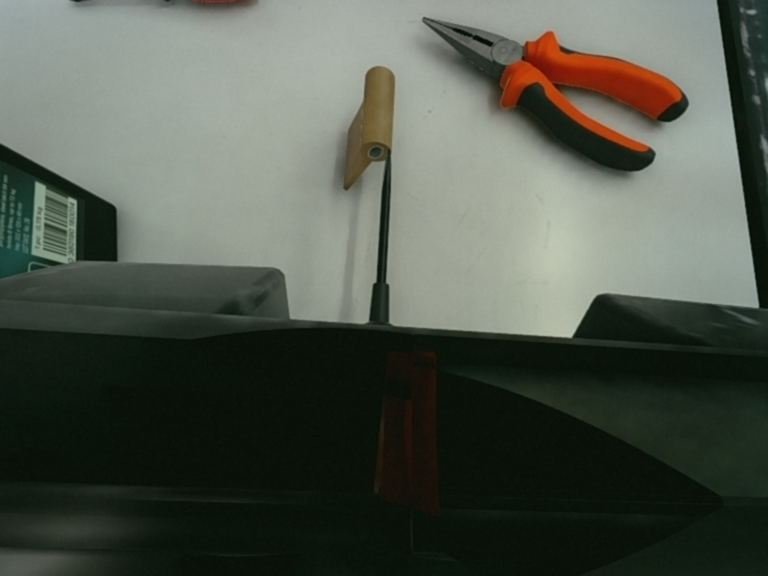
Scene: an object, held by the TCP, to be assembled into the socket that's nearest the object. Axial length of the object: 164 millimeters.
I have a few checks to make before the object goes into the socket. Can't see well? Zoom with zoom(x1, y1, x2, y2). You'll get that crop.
zoom(340, 100, 440, 200)
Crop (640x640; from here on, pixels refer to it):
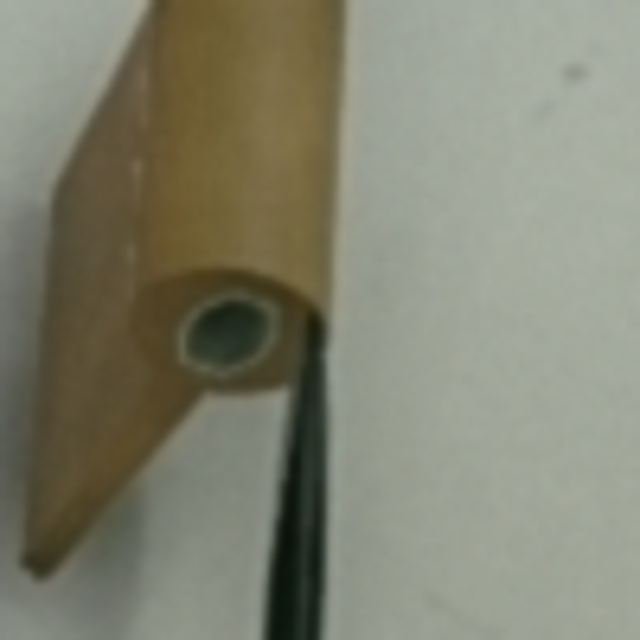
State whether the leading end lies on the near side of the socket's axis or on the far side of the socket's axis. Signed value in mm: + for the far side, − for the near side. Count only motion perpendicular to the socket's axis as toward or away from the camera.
-4
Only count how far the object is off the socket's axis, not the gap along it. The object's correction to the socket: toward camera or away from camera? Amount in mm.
Away from camera, 4 mm.
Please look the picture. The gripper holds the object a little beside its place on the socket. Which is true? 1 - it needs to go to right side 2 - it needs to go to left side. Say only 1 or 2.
2
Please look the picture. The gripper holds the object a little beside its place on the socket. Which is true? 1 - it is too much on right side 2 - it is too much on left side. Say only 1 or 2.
1
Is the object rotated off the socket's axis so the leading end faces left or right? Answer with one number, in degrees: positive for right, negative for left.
0
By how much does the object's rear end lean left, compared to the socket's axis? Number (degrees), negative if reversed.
0
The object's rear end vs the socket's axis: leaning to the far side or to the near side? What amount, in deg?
0°
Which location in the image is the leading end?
(309, 328)
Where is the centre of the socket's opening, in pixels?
(228, 335)
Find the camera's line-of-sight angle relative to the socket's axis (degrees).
55°
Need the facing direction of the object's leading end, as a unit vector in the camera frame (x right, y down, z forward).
[0.05, -0.98, 0.20]
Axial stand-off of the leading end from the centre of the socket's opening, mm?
2 mm
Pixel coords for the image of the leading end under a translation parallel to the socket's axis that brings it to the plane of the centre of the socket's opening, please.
(310, 309)
